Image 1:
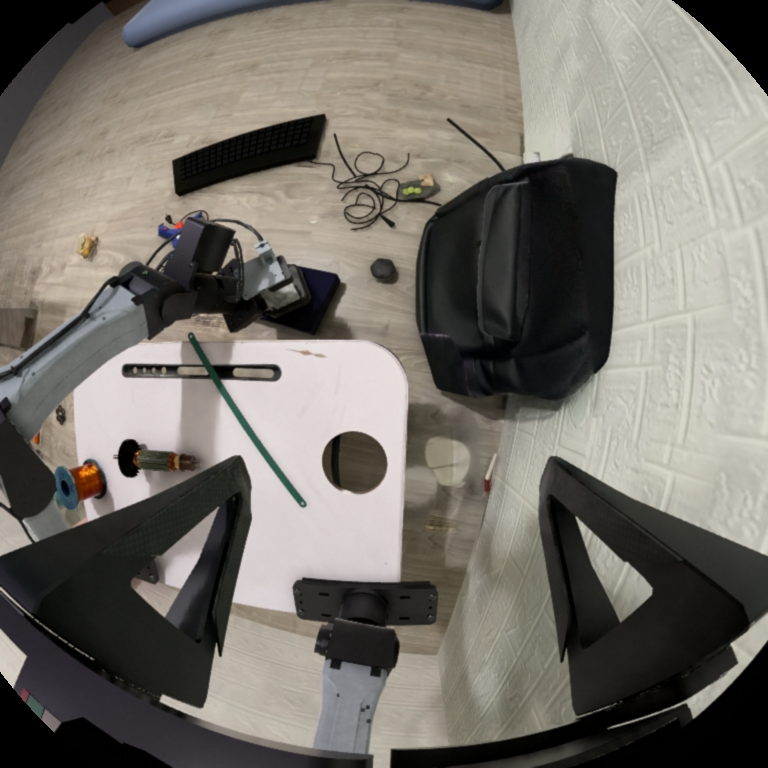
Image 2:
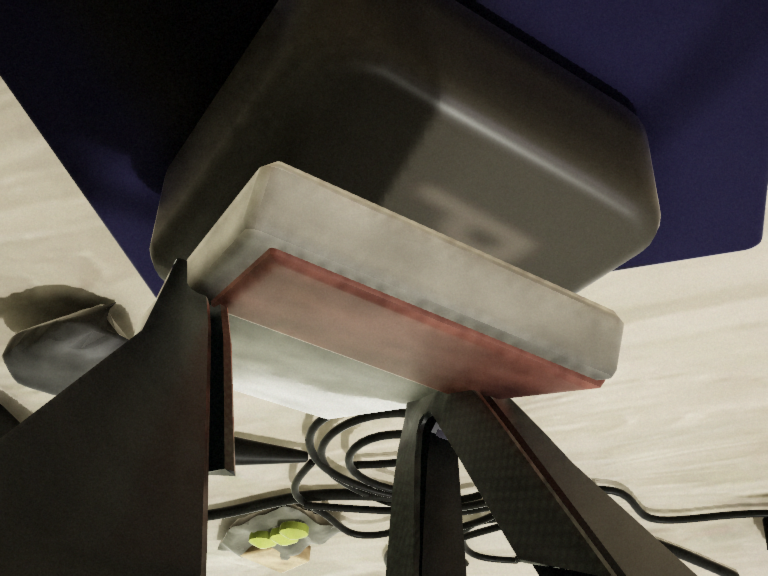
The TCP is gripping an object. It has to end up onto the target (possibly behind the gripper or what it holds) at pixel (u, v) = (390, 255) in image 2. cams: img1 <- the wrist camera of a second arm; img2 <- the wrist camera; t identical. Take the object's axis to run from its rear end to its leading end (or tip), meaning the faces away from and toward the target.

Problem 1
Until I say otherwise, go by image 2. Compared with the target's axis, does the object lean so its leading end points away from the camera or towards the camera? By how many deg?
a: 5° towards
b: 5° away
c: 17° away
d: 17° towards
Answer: d
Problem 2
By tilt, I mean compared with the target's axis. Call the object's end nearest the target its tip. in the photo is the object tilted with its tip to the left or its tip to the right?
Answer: right
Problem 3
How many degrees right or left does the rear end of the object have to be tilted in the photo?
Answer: 9° right.
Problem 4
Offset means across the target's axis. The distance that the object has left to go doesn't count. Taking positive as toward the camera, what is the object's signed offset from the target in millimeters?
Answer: +27.7 mm
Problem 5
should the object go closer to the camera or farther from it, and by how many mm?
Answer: farther from the camera, 27.7 mm
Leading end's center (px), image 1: [269, 298]
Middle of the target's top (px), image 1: [281, 288]
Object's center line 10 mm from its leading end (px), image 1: [269, 296]
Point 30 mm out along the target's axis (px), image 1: [276, 284]
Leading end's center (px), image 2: [333, 312]
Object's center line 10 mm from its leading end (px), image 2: [317, 370]
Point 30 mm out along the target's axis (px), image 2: [381, 382]
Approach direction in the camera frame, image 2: [0.06, -0.82, 0.57]
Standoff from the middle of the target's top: 33.2 mm
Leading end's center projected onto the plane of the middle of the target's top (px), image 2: [350, 160]
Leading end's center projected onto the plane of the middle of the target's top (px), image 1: [275, 302]
